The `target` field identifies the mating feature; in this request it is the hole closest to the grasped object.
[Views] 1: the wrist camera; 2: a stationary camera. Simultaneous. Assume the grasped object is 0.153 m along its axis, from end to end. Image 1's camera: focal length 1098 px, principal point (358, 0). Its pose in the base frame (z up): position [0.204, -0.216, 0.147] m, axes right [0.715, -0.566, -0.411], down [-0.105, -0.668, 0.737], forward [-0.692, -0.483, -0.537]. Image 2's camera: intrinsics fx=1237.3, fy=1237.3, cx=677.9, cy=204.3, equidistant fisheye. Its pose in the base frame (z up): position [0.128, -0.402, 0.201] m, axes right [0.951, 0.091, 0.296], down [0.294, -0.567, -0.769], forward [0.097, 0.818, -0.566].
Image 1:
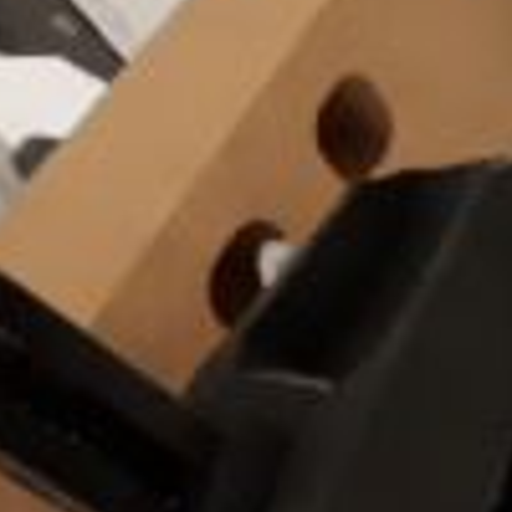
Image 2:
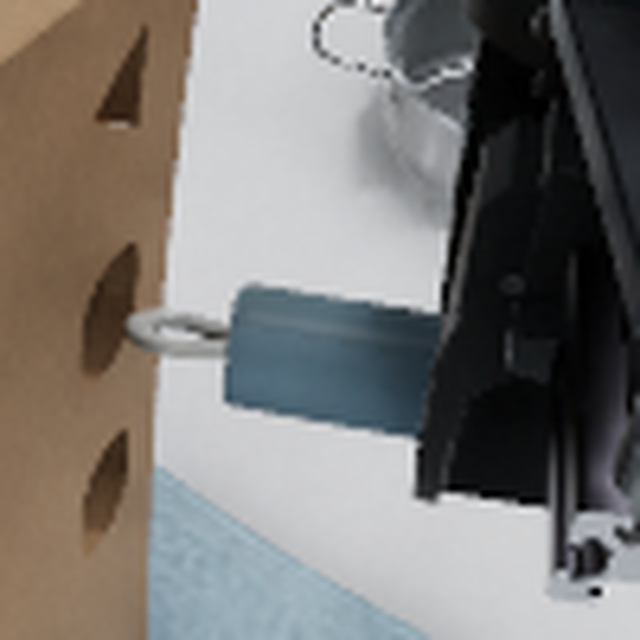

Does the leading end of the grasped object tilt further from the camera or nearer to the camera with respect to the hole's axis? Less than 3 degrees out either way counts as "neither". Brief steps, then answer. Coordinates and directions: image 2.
If it were straight, the grasped object would be seen about 73° from end-on
It's seen about 78° from end-on
Its tail end leans 78 - 73 = 5° further from the camera, so its leading end points nearer to the camera
=> nearer
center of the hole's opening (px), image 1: (257, 282)
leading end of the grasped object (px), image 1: (267, 282)
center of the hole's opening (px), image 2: (110, 316)
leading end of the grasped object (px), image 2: (125, 323)
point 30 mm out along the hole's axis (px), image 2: (354, 398)
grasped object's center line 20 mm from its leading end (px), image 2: (294, 355)
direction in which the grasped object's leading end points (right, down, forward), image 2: [-0.96, -0.18, -0.21]
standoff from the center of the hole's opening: 2.1 mm
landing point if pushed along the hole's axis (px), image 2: (109, 317)
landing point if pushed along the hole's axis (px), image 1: (257, 281)
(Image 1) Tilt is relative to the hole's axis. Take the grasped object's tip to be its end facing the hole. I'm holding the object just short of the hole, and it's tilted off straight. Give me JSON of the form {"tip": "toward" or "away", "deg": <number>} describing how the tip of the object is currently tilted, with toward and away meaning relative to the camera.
{"tip": "away", "deg": 9}
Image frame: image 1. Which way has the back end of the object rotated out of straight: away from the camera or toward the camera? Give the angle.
Toward the camera, 9°
